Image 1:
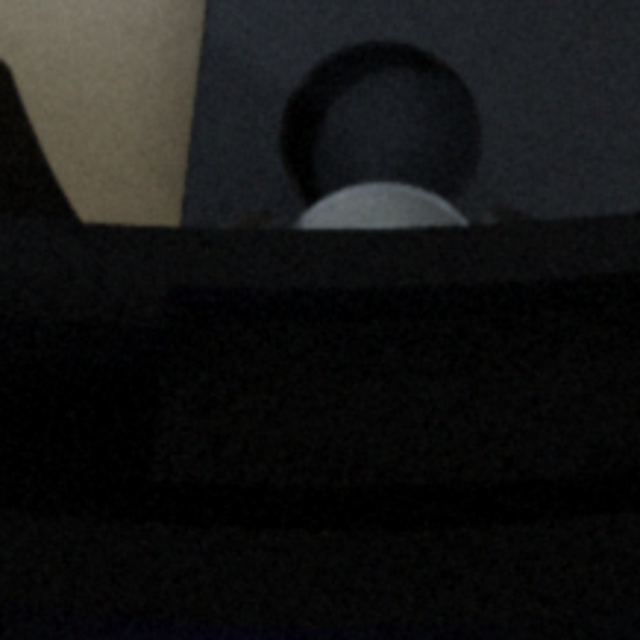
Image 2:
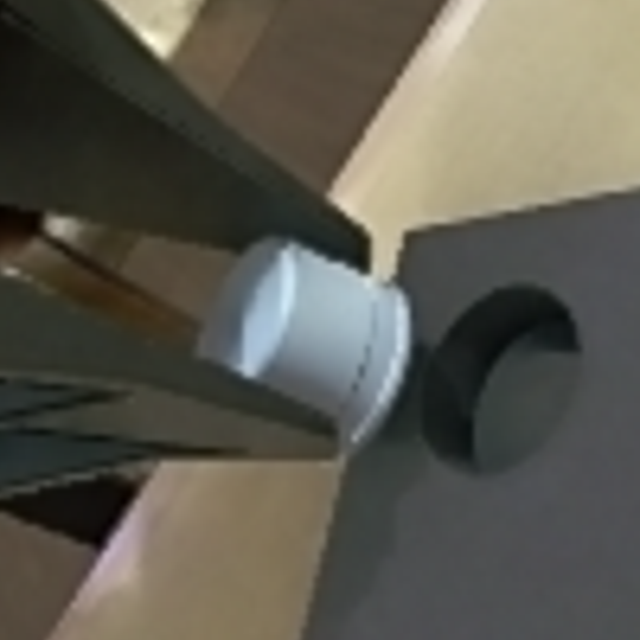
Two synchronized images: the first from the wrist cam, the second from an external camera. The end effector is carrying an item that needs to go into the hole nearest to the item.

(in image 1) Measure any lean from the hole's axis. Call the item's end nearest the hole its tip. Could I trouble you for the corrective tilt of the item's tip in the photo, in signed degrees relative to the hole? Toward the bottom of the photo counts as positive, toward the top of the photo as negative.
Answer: +11°
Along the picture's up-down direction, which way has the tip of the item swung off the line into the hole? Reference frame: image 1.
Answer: Upward
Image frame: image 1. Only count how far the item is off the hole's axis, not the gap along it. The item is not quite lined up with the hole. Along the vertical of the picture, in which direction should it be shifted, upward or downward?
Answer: Upward
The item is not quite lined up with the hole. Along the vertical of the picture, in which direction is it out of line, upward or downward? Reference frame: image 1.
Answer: Downward
